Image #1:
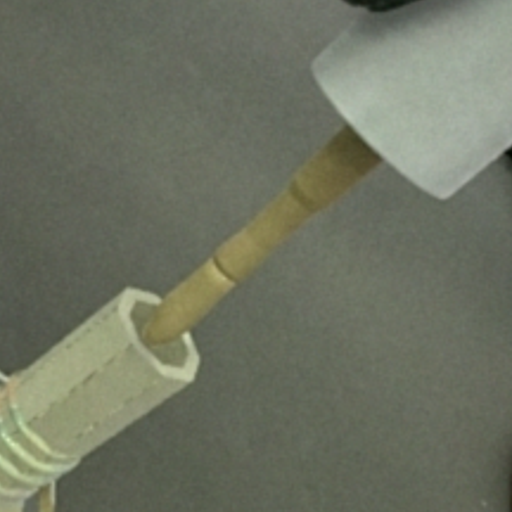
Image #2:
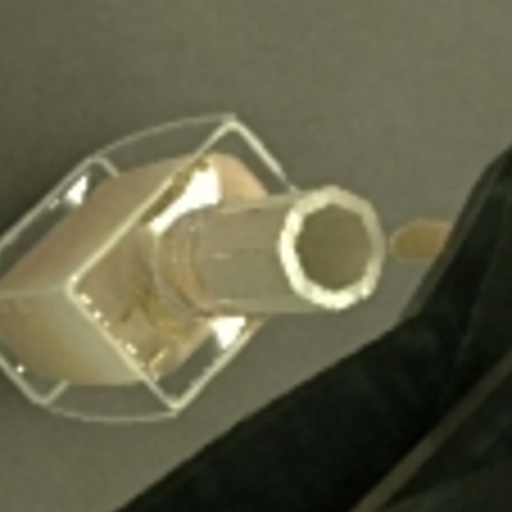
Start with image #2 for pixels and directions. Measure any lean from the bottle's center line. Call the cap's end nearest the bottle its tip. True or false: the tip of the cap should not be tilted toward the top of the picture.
True
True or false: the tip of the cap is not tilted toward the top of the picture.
False
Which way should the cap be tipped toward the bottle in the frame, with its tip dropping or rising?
dropping
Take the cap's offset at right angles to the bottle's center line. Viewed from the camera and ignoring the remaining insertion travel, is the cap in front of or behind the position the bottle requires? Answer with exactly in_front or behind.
behind
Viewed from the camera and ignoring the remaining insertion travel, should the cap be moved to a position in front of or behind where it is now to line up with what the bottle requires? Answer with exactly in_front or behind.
in_front
